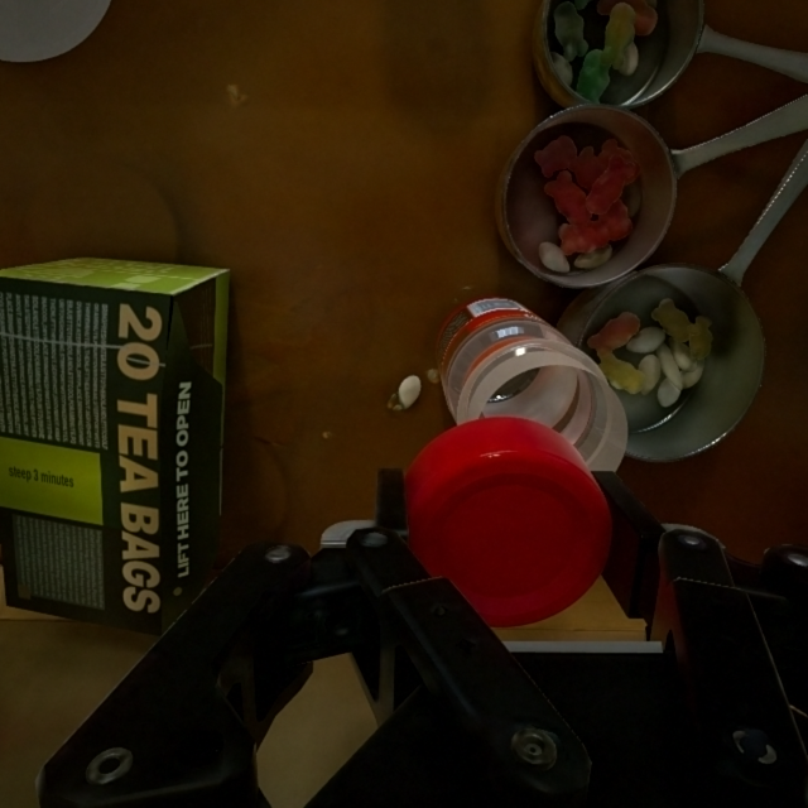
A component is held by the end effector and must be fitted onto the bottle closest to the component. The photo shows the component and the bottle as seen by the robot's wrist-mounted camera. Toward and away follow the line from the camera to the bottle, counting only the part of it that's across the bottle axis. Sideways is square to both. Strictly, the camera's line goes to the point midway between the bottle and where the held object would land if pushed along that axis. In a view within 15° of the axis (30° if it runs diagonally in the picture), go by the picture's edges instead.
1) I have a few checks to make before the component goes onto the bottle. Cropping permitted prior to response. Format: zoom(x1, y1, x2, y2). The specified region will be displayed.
zoom(190, 300, 650, 760)
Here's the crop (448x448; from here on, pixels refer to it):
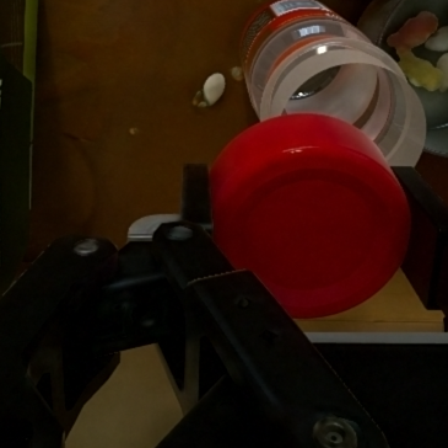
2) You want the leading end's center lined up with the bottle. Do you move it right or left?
Right
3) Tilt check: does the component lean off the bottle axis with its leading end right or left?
Right
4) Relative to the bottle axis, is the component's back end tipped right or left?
Left
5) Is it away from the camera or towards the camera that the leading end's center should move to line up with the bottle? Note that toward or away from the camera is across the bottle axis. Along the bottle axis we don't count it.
Towards
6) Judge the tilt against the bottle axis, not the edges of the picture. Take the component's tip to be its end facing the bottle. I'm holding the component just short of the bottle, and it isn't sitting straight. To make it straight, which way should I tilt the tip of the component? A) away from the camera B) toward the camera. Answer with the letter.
A
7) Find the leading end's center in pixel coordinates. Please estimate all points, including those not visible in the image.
x=297, y=198
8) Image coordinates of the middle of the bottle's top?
x=338, y=116
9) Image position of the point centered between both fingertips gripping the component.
x=294, y=192
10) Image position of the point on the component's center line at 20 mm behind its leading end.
x=310, y=241
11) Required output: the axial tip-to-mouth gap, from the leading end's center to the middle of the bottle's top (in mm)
35.5 mm
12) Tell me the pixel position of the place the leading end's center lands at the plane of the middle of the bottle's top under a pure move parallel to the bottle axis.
x=281, y=151
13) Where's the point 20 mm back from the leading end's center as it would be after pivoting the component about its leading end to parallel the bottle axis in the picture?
x=310, y=235
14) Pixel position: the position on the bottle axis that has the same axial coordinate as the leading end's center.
x=366, y=157
